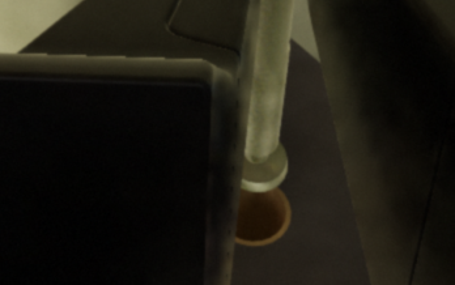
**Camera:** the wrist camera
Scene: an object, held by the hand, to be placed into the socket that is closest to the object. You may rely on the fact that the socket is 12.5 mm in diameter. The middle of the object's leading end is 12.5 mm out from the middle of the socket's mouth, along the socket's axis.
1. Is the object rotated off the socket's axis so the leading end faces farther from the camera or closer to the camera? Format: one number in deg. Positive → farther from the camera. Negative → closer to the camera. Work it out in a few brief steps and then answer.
Leading end at [254, 169]
30 mm back along its center line: [266, 49]
If it were straight, that would be at [266, 37]
The difference has a component of 11.5 px closer to the camera
At about 4.63 px/mm, that's 11.5 / 4.63 = 2.5 mm
Its tail end leans asin(2.5 / 30) = 5° that way, so its leading end points farther from the camera
=> 5

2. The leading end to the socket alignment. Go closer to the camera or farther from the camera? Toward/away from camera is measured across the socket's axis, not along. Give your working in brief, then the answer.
Leading end at [254, 169], socket at [250, 209]
Gap along the axis ≈ 12.5 mm
Pushed straight in, it lands at [250, 216]
Its miss has a component of 7.4 px closer to the camera
Scale that way ≈ 4.89 px/mm
Offset = 7.4 / 4.89 = 1.5 mm
=> farther

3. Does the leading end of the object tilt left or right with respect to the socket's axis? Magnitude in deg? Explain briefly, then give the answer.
Leading end at [254, 169]
30 mm back along its center line: [266, 49]
If it were straight, that would be at [266, 37]
The difference has a component of 1.6 px right
At about 6.72 px/mm, that's 1.6 / 6.72 = 0.2 mm
Its tail end leans asin(0.2 / 30) = 0° that way
=> 0°

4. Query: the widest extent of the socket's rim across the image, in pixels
72

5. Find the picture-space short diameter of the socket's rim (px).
61

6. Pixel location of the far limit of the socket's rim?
[253, 180]

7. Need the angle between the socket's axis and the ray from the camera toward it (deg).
37

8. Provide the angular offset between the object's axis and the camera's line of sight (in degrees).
34

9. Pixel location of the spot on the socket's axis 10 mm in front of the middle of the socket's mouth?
[253, 172]

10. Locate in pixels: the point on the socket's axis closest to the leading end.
[254, 162]
